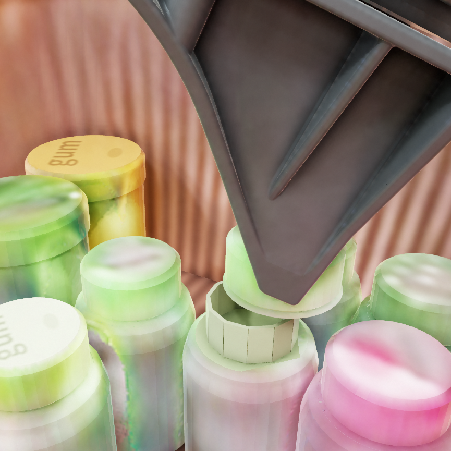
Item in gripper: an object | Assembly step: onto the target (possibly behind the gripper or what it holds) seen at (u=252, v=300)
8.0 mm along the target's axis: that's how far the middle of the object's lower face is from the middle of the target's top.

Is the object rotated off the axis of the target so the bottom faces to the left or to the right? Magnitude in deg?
0°

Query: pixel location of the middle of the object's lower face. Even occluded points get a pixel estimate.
[282, 282]

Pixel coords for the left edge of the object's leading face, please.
[222, 277]

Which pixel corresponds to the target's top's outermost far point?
[255, 274]

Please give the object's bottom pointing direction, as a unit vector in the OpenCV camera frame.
[0.00, 0.88, 0.47]

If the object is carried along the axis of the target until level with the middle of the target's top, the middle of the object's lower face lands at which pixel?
[280, 302]

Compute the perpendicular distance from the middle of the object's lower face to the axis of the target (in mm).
9.3
